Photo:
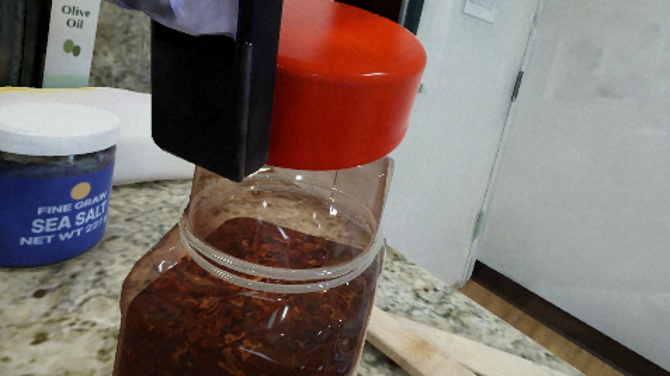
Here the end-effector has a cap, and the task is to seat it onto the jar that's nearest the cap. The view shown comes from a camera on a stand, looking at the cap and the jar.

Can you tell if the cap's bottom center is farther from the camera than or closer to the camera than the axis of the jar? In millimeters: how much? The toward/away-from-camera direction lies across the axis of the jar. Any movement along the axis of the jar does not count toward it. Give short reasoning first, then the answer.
Bottom at (301, 103), jar at (303, 142)
Gap along the axis ≈ 10.9 mm
Pushed straight on, it lands at (293, 143)
Its miss has a component of 2.6 px closer to the camera
Scale that way ≈ 1.19 px/mm
Offset = 2.6 / 1.19 = 2.2 mm
Answer: 2.2 mm closer
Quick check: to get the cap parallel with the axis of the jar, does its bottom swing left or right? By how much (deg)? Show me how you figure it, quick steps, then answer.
Bottom at (301, 103)
20 mm back along its center line: (314, 30)
If it were straight, that would be at (317, 27)
The difference has a component of 1.3 px left
At about 4.2 px/mm, that's 1.3 / 4.2 = 0.3 mm
Its top leans asin(0.3 / 20) = 1° that way, so its bottom points right
Answer: 1° left
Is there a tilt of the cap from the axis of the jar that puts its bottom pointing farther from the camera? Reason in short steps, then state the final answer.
If it were straight, the cap would be seen about 77° from end-on
It's seen about 62° from end-on
Its top leans 77 - 62 = 15° closer to the camera, so its bottom points farther from the camera
Answer: yes
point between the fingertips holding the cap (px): (300, 121)
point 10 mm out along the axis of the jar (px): (310, 106)
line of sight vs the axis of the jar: 72°
